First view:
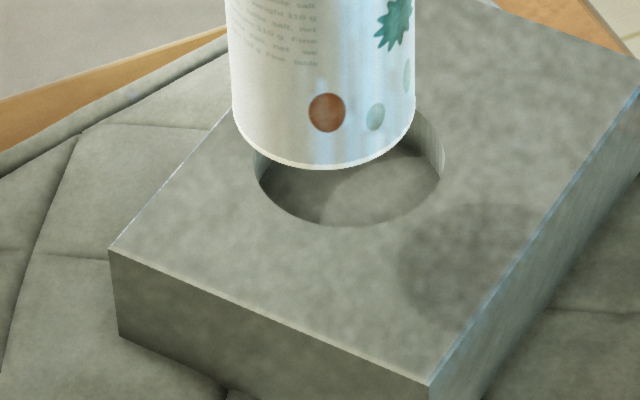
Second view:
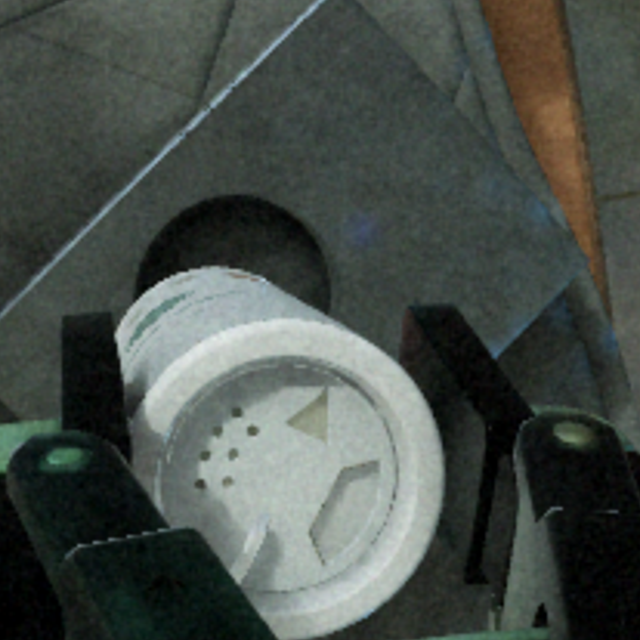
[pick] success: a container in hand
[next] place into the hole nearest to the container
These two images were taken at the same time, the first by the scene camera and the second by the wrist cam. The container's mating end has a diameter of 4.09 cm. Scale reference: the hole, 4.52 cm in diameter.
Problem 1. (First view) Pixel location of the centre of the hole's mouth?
(348, 157)
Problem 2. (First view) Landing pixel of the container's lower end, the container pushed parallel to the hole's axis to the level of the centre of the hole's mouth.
(327, 197)
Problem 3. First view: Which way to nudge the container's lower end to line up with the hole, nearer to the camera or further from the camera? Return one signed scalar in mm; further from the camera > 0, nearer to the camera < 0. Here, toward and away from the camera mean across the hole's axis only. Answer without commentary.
12.9
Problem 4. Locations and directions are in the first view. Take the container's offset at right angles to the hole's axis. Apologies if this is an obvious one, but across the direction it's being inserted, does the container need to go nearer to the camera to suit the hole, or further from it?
further
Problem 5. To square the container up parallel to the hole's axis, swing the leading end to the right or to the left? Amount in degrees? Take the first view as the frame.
0 deg
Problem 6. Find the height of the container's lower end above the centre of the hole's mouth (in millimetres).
29.7
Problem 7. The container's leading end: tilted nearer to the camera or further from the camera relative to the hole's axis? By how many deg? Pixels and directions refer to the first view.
1 deg further
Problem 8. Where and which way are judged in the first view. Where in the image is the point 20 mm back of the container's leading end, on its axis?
(321, 41)
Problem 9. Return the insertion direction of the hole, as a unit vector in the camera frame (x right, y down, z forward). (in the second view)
[0.01, -0.15, 0.99]
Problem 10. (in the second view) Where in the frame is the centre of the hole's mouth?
(239, 300)
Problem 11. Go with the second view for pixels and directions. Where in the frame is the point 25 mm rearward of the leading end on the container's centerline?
(228, 398)
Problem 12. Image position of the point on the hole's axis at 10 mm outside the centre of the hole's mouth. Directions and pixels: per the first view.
(347, 127)
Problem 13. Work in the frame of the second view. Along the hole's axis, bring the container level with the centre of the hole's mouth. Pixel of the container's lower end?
(200, 352)
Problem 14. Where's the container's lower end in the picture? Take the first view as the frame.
(324, 106)
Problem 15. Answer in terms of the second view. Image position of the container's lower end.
(214, 373)
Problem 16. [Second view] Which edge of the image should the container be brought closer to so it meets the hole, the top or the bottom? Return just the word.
top
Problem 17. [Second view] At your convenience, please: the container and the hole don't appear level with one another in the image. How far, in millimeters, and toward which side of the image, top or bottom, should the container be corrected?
Toward the top, 11.4 mm
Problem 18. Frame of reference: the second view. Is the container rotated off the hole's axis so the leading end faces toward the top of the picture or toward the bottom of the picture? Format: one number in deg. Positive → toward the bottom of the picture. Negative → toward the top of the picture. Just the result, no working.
-1
